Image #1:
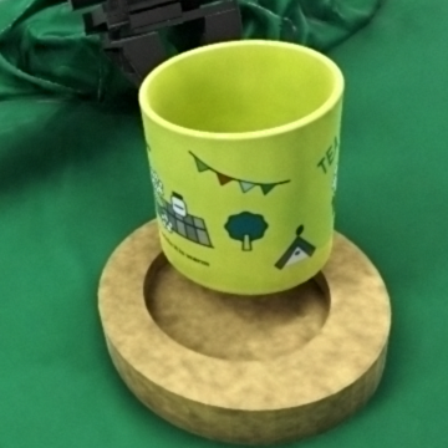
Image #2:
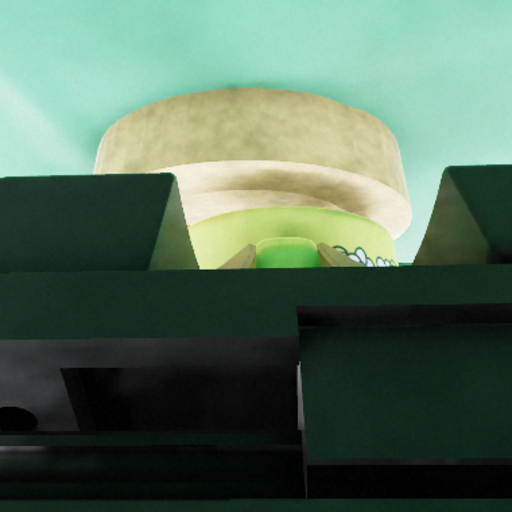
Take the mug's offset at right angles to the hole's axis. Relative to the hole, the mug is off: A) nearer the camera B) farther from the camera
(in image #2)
A
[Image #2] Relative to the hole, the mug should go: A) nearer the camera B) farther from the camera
B
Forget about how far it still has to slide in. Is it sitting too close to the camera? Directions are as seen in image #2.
Yes
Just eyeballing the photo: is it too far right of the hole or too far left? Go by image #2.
It's too far right.
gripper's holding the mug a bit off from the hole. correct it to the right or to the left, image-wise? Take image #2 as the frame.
to the left
